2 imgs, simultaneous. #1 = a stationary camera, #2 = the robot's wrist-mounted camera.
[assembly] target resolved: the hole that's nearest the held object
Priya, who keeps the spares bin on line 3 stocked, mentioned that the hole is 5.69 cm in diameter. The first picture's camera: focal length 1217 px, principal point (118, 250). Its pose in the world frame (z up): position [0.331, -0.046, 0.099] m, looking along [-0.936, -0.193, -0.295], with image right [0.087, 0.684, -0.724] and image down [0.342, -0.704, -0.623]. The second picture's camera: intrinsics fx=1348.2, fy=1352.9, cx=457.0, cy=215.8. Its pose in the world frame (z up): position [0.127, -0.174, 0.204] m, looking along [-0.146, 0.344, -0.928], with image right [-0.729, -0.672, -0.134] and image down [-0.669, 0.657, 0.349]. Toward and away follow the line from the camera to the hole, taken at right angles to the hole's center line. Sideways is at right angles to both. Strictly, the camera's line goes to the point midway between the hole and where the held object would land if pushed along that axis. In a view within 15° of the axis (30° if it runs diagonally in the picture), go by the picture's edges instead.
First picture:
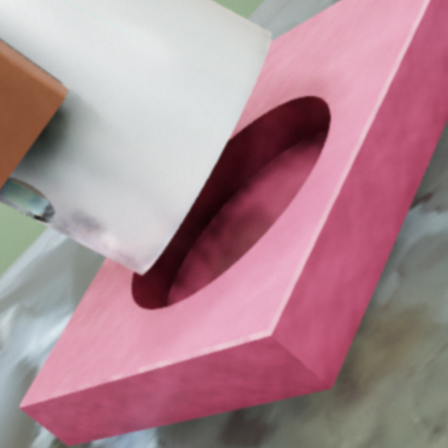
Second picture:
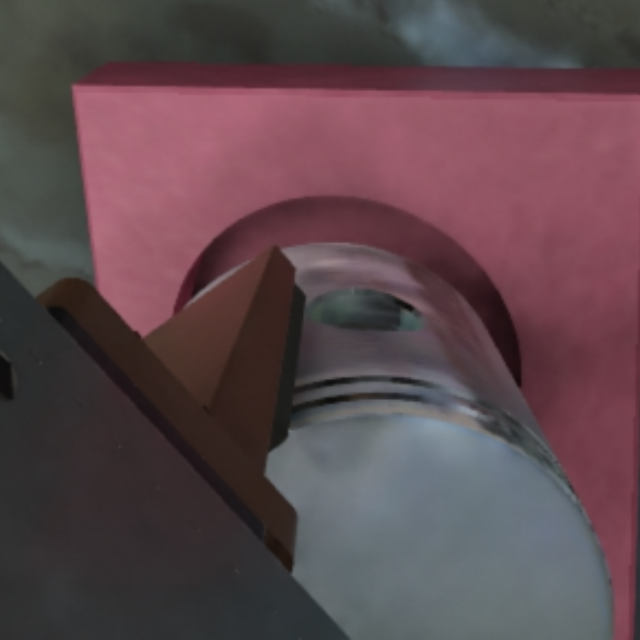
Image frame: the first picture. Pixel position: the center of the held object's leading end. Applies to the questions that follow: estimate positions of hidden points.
(203, 154)

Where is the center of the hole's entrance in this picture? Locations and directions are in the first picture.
(226, 200)

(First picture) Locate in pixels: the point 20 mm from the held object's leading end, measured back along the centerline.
(117, 108)

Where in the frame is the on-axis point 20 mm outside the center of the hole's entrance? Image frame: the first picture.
(157, 137)

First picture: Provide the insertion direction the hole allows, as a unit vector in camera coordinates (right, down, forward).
[0.72, 0.62, 0.29]

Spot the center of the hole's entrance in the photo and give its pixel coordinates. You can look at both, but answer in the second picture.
(343, 364)

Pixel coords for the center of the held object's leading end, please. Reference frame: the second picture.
(326, 418)

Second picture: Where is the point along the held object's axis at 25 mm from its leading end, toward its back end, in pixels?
(340, 494)

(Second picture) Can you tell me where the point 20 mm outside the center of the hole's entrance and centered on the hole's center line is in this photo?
(313, 426)

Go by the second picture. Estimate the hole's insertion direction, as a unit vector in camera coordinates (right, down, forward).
[0.13, -0.35, 0.93]

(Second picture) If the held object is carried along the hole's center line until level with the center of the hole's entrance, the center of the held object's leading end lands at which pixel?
(340, 388)

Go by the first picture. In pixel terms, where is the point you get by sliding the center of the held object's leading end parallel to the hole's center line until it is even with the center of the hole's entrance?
(236, 184)

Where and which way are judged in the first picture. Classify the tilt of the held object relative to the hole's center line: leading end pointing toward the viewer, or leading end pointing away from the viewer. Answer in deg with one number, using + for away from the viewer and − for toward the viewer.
-11.2

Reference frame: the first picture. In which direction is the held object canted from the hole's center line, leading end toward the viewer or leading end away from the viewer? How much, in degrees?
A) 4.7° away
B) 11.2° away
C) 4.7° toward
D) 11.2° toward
D

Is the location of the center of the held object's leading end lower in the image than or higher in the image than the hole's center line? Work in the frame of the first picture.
higher

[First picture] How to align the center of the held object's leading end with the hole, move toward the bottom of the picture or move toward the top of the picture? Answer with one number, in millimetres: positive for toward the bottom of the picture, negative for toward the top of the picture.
3.8

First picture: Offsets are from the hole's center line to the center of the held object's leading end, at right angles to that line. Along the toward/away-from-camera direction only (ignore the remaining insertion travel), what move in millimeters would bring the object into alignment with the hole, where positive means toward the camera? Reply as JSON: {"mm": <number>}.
{"mm": 2.1}

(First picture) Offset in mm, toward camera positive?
-2.1 mm

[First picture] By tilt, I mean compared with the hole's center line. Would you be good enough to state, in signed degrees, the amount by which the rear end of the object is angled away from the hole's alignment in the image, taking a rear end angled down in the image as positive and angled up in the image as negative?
+14.2°

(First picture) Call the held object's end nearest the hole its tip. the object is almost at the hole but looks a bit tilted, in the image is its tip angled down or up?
its tip is angled up.
